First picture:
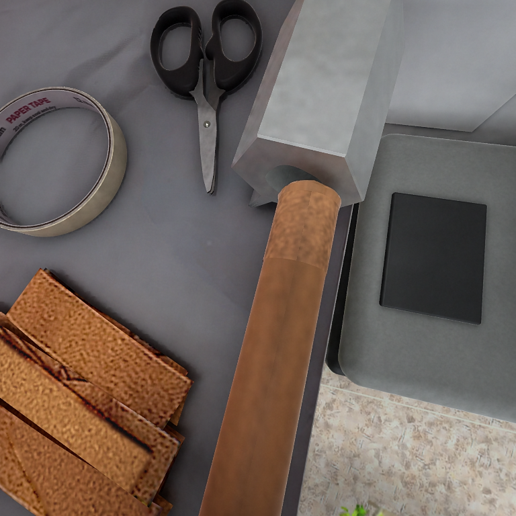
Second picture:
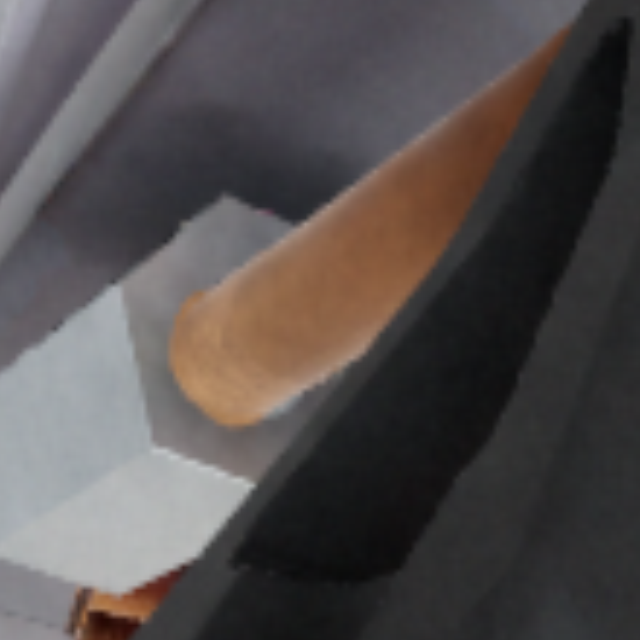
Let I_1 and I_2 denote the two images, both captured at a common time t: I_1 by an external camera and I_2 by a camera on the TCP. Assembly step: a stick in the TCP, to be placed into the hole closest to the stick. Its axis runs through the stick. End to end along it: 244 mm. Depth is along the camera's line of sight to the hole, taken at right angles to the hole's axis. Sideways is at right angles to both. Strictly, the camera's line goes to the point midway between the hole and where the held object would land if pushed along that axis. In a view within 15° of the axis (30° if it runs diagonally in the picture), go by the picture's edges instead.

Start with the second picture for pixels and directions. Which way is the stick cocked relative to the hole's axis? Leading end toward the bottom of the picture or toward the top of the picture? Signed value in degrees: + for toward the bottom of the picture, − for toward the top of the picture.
0
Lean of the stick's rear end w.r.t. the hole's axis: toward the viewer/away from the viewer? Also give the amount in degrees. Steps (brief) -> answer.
If it were straight, the stick would be seen about 32° from end-on
It's seen about 25° from end-on
Its rear end leans 32 - 25 = 7° toward the viewer, so its leading end points away from the viewer
Answer: toward, 7 degrees
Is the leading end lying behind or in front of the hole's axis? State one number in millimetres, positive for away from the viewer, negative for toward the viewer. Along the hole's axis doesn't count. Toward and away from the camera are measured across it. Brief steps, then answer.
The second picture: leading end at [232, 356], hole at [261, 343]
The first picture: leading end at [309, 196], hole at [294, 184]
Let g be the gap along the axis, d the offset away from the second picture's camera, and s the offset downward in the second picture
s ≈ -0.7 mm
In the second picture it looks -4.2 mm out along the axis: 0.54 g + 0.84 d = -4.2
In the first picture it looks 2.2 mm out along the axis: 0.89 g + 0.38 d - 0.26 s = 2.2
Solving: g = 6.1 mm, d = -8.9 mm
Answer: -8.9
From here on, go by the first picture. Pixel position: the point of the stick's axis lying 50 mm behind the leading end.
[271, 369]
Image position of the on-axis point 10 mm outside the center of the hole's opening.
[285, 211]
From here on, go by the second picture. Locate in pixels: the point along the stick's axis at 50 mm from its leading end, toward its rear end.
[391, 251]
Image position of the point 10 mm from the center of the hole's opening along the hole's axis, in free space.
[294, 321]
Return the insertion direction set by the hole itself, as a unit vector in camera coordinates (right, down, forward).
[-0.59, 0.46, 0.66]
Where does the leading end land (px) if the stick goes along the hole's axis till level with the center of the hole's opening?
[213, 368]
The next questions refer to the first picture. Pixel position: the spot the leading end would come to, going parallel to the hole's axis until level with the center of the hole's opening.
[315, 179]
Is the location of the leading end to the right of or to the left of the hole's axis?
right
